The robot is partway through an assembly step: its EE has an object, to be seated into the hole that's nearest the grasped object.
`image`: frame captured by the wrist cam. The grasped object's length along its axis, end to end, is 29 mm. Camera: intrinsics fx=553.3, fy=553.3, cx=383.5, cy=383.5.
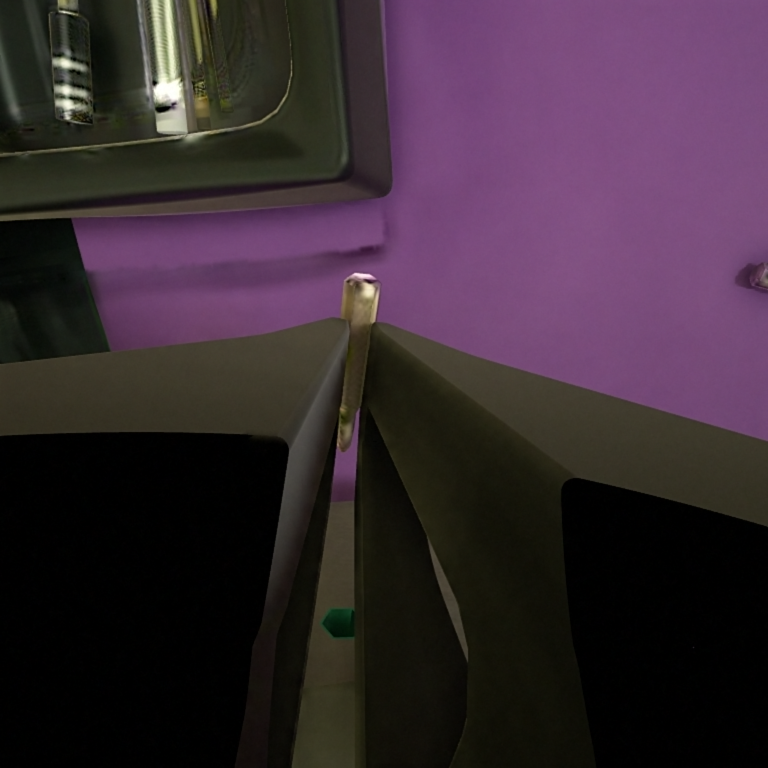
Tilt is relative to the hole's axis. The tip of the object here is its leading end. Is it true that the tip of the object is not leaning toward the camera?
Yes
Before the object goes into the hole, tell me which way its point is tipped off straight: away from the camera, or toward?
Away
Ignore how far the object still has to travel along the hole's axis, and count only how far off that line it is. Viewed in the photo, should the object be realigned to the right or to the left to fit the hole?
Right
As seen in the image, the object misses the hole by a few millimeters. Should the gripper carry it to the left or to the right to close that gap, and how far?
To the right, 2.8 mm
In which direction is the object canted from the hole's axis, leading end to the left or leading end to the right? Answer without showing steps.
left
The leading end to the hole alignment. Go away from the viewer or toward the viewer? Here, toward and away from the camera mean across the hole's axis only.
away
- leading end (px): (342, 449)
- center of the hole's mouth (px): (343, 622)
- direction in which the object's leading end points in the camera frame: [-0.13, 0.84, 0.53]
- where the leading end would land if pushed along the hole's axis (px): (326, 633)
